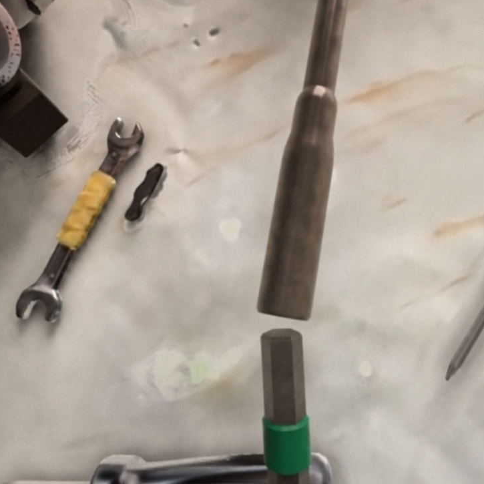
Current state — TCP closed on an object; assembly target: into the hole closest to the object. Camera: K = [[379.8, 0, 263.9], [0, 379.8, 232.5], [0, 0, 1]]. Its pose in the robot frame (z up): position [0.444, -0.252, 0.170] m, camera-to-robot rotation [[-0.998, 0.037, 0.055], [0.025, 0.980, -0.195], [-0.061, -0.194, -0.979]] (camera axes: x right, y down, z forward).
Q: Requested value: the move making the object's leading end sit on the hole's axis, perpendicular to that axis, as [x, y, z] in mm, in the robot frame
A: [0.2, 0.0, -0.1]

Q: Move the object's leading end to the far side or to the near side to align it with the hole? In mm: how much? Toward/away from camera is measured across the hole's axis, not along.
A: Unclear from this view: probably between 20 mm to the near side and 3 mm to the far side. I'd look again from closer, or from another side.

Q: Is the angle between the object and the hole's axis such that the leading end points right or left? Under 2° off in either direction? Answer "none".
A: Left

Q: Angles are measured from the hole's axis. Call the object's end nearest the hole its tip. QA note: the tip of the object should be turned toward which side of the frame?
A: Right

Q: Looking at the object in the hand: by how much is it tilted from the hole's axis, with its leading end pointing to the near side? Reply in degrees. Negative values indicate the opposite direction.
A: +10.6

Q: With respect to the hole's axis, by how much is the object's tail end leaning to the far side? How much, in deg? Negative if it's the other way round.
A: +10.6

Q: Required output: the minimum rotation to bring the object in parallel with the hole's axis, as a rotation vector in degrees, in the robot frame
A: [10, -2, -12]
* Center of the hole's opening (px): [282, 316]
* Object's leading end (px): [281, 332]
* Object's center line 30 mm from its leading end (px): [288, 468]
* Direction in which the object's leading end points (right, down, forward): [-0.05, -1.00, 0.00]
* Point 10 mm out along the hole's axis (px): [275, 362]
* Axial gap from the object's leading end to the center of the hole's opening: 4 mm
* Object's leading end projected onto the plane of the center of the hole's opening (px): [283, 316]
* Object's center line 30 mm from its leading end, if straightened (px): [257, 479]
